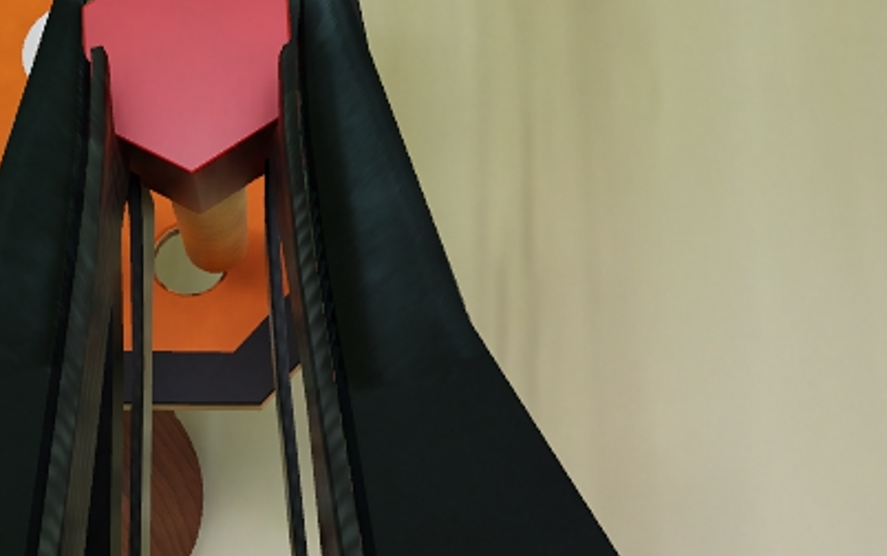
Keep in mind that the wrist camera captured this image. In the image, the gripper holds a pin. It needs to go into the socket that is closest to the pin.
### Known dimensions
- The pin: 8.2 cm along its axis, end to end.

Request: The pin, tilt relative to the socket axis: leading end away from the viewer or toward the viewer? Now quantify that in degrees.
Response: away, 13°
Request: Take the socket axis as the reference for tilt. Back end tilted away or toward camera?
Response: toward
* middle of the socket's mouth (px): (189, 258)
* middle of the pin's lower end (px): (216, 243)
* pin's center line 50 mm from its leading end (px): (202, 155)
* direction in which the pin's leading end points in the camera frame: [0.09, 0.18, 0.98]
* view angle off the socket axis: 22°
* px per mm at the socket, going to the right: 7.8
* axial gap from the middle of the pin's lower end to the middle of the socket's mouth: 3.7 mm
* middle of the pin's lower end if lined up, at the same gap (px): (186, 247)
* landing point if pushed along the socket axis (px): (218, 254)
